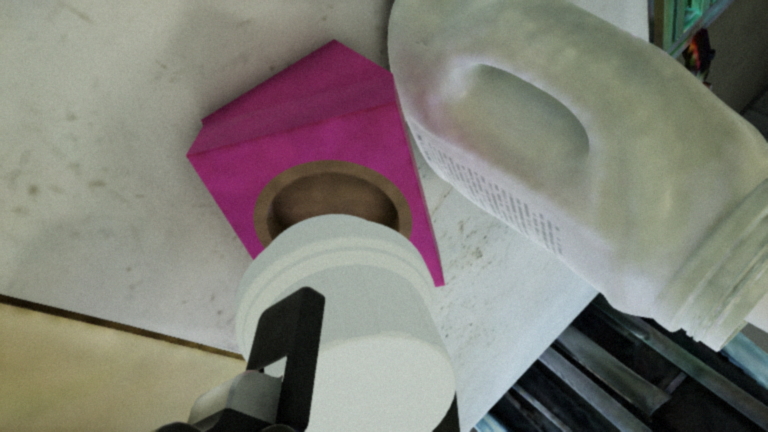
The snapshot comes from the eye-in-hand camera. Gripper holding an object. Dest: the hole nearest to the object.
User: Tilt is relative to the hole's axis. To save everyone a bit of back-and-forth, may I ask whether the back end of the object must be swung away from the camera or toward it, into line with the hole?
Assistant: Away
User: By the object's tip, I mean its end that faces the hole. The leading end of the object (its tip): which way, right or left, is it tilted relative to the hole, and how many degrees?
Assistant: Left, 11°
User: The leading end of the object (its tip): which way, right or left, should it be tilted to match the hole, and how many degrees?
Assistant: Right, 11°
